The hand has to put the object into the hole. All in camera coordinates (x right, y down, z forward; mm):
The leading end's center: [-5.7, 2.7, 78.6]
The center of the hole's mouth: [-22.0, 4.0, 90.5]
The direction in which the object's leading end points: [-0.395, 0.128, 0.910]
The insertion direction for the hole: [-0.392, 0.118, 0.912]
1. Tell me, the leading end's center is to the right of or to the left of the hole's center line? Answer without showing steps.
Right
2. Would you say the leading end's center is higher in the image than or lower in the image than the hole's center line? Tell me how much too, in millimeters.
0 mm
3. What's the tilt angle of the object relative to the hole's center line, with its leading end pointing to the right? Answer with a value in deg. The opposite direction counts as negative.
0
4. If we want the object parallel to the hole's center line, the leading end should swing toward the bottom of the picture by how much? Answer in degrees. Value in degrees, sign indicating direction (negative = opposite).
-1
